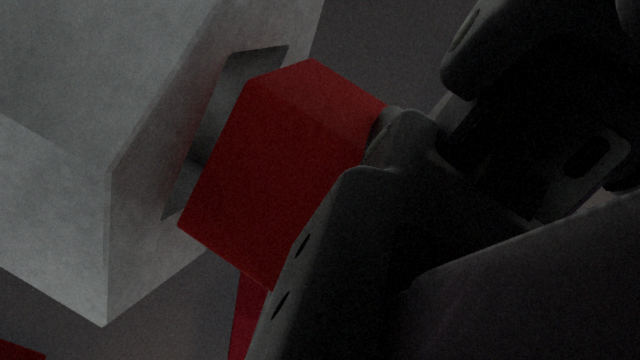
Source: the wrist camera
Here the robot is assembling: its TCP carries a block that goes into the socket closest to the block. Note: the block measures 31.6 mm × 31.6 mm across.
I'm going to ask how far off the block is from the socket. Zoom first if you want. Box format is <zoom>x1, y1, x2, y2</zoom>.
<zoom>30, 0, 360, 330</zoom>
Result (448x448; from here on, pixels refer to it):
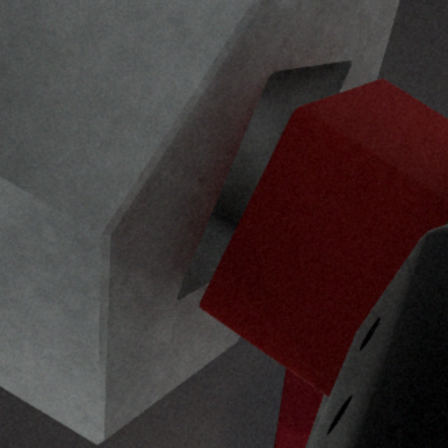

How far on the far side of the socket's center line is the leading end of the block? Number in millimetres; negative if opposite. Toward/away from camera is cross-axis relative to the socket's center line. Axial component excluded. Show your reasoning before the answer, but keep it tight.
Leading end at (295, 186), socket at (270, 172)
Gap along the axis ≈ 5.2 mm
Pushed straight in, it lands at (263, 169)
Its miss has a component of 8.1 px nearer to the camera
Scale that way ≈ 1.96 px/mm
Offset = 8.1 / 1.96 = 4.1 mm
Answer: -4.1

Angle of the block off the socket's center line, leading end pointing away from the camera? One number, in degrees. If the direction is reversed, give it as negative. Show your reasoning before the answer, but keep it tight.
If it were straight, the block would be seen about 76° from end-on
It's seen about 75° from end-on
Its rear end leans 76 - 75 = 1° nearer to the camera, so its leading end points further from the camera
Answer: 1

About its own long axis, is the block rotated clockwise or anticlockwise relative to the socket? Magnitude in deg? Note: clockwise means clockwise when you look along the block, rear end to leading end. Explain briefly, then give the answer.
Across its leading end, its midline runs from (250, 275) to (344, 89)
Matched to the socket, that would run from (246, 277) to (347, 88)
So it's rolled about 5° anticlockwise
Answer: Anticlockwise, 5 deg

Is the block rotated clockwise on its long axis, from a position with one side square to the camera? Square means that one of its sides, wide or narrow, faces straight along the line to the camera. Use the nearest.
No

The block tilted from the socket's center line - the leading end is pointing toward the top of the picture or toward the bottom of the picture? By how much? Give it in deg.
Up, 5 deg

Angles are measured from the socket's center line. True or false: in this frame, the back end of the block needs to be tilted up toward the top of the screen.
True

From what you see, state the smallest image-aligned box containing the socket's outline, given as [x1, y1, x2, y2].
[174, 59, 353, 302]

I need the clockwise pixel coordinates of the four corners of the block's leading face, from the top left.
(294, 106), (384, 76), (295, 246), (195, 310)

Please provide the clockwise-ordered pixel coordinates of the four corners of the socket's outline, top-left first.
(270, 72), (353, 59), (270, 247), (174, 302)

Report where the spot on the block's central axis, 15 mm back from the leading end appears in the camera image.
(383, 244)

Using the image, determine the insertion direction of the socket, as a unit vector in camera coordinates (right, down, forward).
[-0.87, -0.47, 0.14]

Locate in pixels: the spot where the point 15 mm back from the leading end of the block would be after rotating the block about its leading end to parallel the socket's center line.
(388, 237)

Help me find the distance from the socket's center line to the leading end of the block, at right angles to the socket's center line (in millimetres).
4.1 mm
